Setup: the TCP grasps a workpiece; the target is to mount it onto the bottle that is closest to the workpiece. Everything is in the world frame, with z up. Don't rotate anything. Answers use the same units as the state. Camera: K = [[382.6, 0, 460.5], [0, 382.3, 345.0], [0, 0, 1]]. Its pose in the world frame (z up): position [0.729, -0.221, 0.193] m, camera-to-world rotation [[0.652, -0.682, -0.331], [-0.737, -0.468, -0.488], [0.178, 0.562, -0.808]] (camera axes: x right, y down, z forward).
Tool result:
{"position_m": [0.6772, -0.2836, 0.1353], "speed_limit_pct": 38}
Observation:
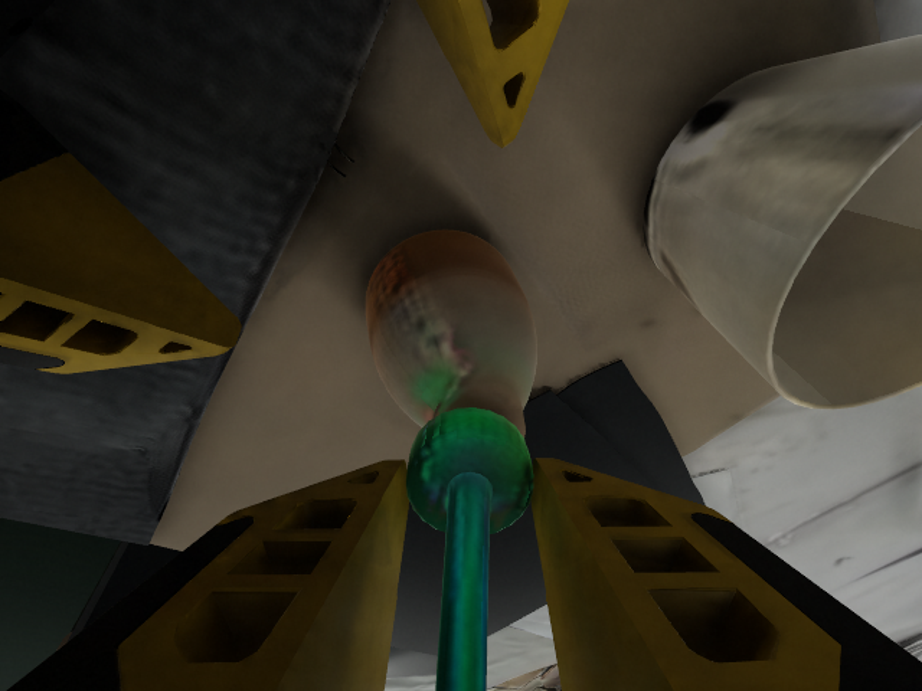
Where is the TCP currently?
[0.6772, -0.2836, 0.1353]
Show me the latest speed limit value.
38%
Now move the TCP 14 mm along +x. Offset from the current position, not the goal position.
[0.0140, 0.0000, 0.0000]
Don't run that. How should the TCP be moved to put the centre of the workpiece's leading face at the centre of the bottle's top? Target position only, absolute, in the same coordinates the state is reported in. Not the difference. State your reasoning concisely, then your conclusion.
Now at [0.6772, -0.2836, 0.1353]
Move by [0.0038, -0.0045, -0.0061]
x: 0.6772 + 0.0038 = 0.6810
y: -0.2836 - 0.0045 = -0.2881
z: 0.1353 - 0.0061 = 0.1292
Final answer: [0.6810, -0.2881, 0.1292]
